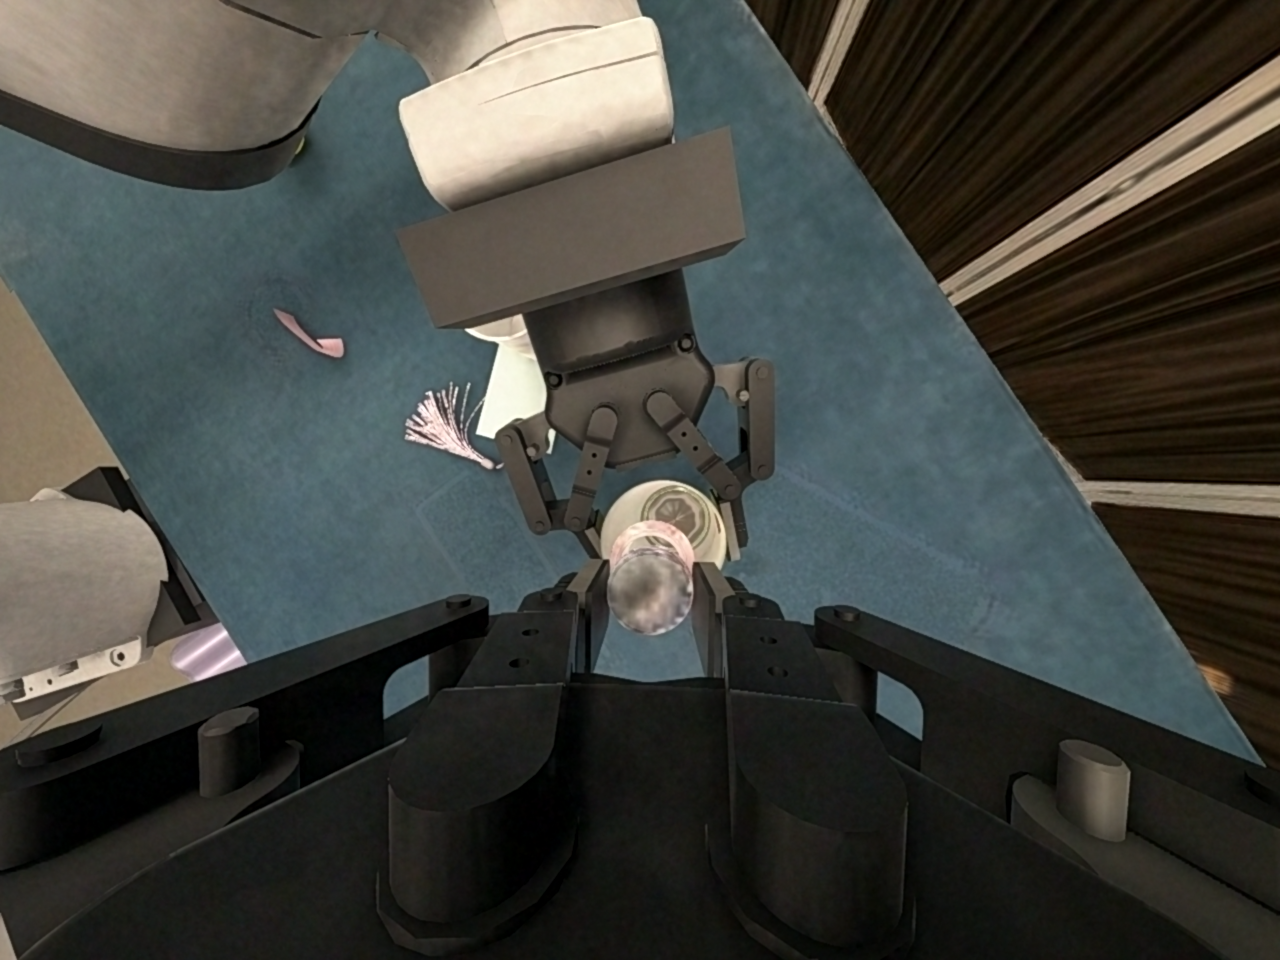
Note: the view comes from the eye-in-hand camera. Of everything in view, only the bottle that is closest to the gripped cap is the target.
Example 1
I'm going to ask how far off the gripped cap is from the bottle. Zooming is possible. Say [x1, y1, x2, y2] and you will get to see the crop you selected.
[540, 480, 710, 650]
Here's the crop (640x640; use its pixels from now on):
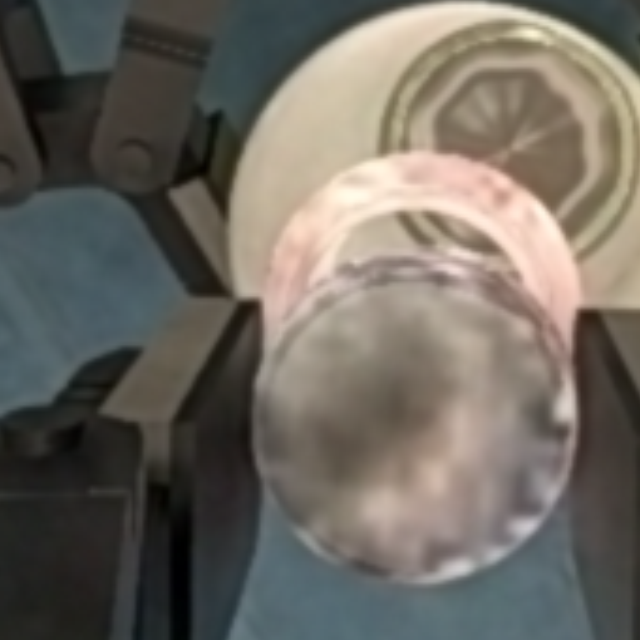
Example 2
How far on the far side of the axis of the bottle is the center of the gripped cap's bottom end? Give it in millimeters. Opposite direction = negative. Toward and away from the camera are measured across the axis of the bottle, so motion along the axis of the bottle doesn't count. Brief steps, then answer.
Leading end at [418, 401], bottle at [415, 326]
Gap along the axis ≈ 5.3 mm
Pushed straight on, it lands at [420, 384]
Its miss has a component of 56.2 px away from the camera
Scale that way ≈ 10.68 px/mm
Offset = 56.2 / 10.68 = 5.3 mm
=> 5.3
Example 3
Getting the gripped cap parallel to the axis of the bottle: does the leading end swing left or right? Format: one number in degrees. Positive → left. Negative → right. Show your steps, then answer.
Leading end at [418, 401]
10 mm back along its center line: [418, 437]
If it were straight, that would be at [413, 437]
The difference has a component of 4.4 px right
At about 12.14 px/mm, that's 4.4 / 12.14 = 0.4 mm
Its rear end leans asin(0.4 / 10) = 2° that way, so its leading end points left
=> -2
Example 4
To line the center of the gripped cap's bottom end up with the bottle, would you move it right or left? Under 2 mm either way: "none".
none
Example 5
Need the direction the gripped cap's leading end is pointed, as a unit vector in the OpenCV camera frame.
[0.03, -0.03, 1.00]
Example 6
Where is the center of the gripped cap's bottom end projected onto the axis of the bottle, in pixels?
[412, 341]
